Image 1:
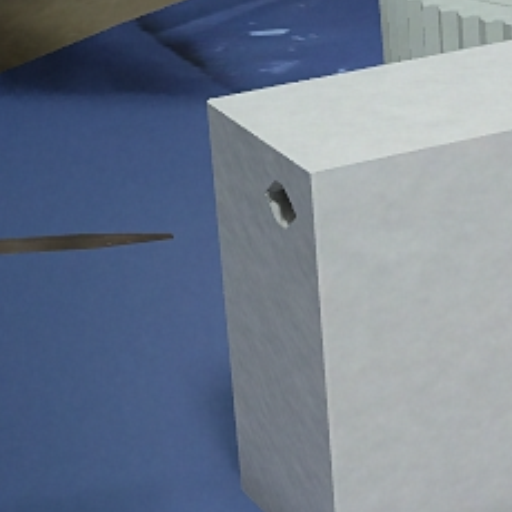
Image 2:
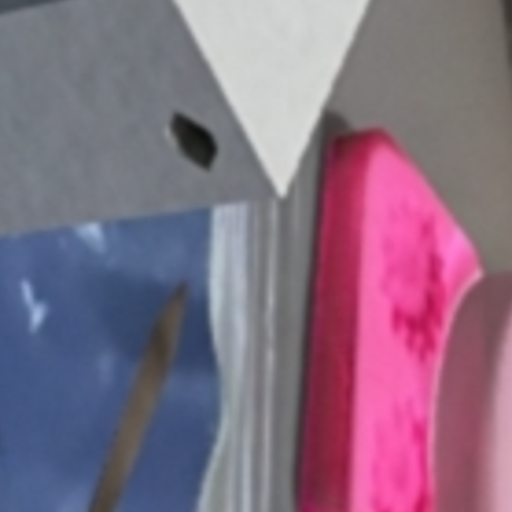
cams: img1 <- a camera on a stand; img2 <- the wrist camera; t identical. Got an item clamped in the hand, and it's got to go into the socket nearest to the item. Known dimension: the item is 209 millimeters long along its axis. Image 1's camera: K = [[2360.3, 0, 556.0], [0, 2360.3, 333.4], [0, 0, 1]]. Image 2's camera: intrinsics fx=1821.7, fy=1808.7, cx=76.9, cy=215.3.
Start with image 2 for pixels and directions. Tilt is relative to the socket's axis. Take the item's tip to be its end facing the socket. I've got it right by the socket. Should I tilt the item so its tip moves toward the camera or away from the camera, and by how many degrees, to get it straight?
Tip toward the camera, 8°
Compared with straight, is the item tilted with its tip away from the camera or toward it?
It's tilted with its tip away from the camera.
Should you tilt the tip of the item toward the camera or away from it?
toward
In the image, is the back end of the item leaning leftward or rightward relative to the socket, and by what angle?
Rightward, 3°
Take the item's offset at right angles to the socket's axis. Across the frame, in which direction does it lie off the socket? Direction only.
right
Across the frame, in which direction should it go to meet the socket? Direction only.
left
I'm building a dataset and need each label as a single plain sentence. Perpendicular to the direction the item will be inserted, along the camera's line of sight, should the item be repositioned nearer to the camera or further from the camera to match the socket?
It should be repositioned nearer to the camera.
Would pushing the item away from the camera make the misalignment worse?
Yes
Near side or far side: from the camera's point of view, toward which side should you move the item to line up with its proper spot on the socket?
Near side
